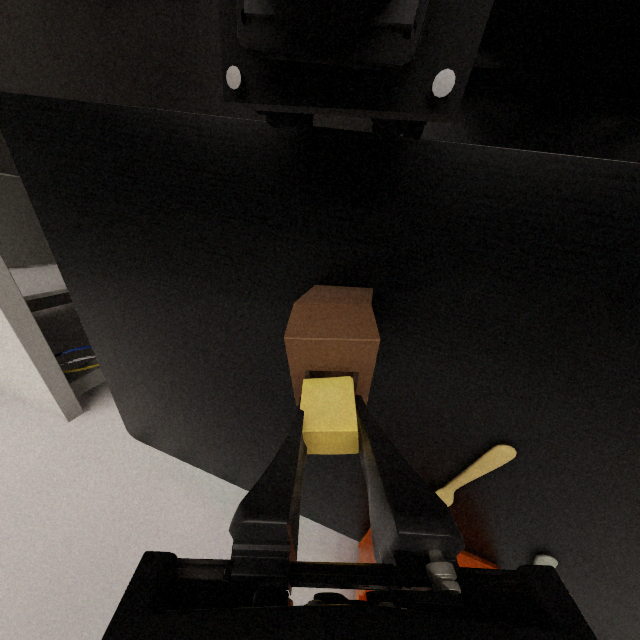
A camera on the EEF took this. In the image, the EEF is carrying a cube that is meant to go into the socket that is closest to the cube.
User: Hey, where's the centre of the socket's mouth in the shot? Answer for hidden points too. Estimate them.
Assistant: [331, 387]
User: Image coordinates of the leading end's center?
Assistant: [330, 391]
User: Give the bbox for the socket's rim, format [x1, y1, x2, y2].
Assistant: [304, 370, 359, 401]
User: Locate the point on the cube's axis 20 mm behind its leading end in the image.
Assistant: [330, 418]
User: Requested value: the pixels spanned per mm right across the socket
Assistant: 1.3
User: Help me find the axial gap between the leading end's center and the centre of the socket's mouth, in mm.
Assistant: 4.5
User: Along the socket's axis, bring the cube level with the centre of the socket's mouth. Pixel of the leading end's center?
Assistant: [330, 385]
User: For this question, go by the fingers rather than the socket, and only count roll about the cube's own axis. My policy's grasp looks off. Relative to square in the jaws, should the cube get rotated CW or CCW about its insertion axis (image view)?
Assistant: CW
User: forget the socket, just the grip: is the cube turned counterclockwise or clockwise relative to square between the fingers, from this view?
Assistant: counterclockwise
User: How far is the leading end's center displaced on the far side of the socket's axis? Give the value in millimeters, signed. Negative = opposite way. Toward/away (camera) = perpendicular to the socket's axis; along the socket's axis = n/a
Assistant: -1.7
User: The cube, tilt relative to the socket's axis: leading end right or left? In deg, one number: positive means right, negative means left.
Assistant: -2
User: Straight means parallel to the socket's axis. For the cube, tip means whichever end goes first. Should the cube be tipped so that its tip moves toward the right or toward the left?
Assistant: Its tip should move toward the right.
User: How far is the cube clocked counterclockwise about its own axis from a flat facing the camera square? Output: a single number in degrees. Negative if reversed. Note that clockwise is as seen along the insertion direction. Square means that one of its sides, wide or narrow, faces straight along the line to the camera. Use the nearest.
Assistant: 6
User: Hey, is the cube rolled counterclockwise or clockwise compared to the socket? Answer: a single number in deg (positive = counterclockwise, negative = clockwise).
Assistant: 7
